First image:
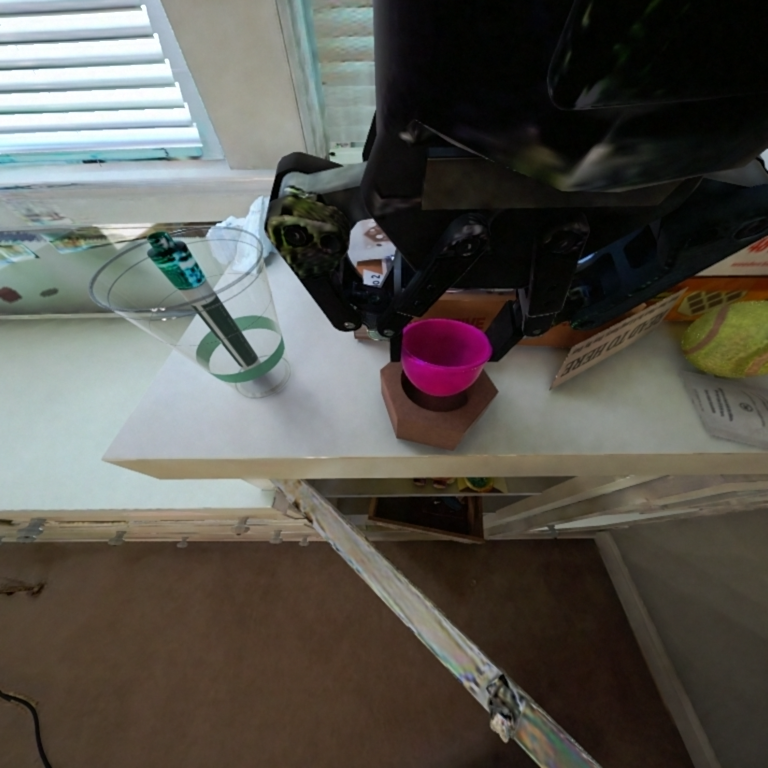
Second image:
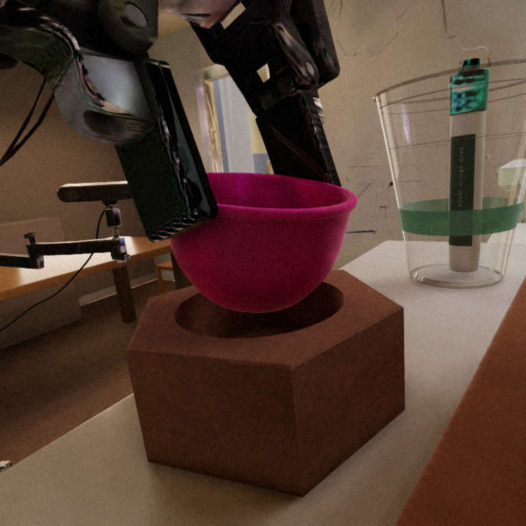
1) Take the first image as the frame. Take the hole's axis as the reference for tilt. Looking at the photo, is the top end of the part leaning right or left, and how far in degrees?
Left, 3°
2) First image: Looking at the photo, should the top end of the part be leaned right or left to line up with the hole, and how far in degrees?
Right, 3°
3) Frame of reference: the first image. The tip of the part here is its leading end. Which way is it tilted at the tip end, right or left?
right
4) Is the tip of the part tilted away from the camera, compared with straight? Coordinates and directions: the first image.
No
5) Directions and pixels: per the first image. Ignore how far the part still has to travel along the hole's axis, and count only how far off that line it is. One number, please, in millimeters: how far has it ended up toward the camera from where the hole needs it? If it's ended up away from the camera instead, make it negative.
+3.4 mm
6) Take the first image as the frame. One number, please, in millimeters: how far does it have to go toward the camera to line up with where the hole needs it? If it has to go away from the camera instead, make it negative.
-3.4 mm
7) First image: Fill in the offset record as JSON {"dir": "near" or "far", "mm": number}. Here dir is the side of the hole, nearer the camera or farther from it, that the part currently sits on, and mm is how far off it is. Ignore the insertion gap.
{"dir": "near", "mm": 3.4}
